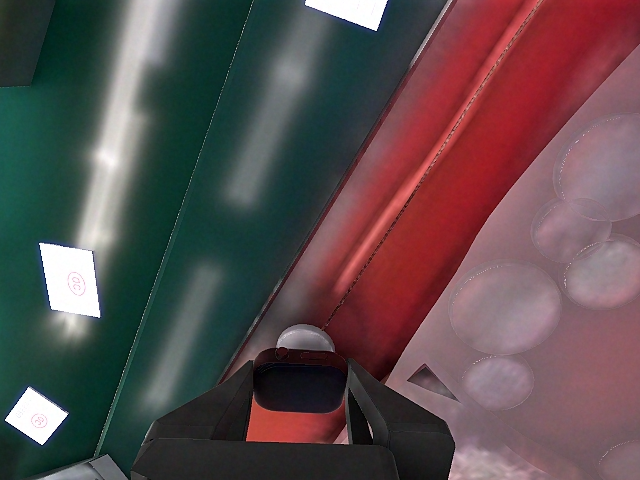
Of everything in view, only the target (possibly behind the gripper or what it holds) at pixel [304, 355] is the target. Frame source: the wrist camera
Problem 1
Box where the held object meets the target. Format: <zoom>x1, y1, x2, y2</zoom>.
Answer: <zoom>240, 280, 370, 410</zoom>
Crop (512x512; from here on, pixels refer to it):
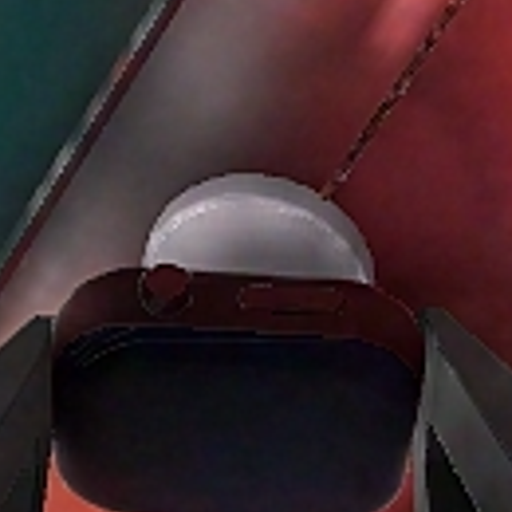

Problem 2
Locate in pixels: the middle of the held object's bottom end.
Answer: (237, 357)

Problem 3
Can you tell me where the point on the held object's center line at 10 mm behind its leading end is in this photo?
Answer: (233, 429)

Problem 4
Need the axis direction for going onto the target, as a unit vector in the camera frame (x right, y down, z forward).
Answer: [0.13, -0.38, 0.92]

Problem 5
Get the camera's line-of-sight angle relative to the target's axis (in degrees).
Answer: 39 degrees

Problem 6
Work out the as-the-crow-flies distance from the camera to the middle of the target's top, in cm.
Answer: 21.5 cm

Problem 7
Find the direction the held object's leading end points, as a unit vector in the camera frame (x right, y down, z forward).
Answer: [0.02, -0.60, 0.80]

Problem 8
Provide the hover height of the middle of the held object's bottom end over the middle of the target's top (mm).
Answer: 9.4 mm

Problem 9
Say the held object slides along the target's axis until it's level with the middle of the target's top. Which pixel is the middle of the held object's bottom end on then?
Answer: (251, 307)

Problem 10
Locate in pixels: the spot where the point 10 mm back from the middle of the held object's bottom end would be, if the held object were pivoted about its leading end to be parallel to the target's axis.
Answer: (222, 414)

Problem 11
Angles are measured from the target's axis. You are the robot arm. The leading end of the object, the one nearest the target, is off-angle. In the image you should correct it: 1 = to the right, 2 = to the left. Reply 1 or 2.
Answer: 1

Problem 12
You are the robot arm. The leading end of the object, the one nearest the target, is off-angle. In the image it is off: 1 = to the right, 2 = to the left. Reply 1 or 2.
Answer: 2

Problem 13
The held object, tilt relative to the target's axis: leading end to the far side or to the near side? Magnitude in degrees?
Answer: near side, 13 degrees

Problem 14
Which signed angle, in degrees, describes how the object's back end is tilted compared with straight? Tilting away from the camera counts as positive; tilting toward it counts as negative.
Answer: +13°
